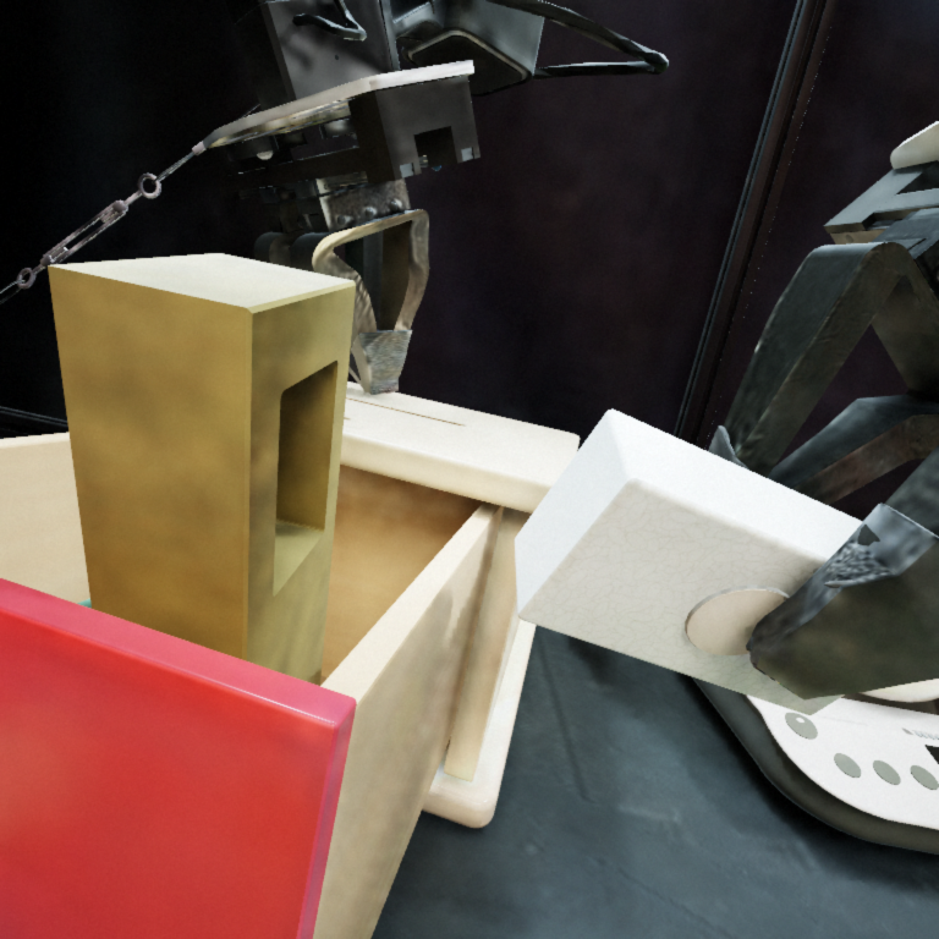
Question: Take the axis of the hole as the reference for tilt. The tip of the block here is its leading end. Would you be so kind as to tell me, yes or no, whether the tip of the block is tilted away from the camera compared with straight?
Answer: No

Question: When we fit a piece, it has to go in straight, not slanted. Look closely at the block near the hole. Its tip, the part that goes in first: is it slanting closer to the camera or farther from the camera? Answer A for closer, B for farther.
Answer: A

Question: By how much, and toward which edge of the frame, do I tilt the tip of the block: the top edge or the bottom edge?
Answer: 7° toward the bottom edge

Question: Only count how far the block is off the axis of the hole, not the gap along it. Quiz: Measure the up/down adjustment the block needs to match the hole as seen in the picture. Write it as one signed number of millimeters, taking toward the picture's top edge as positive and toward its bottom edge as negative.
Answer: -3.6 mm
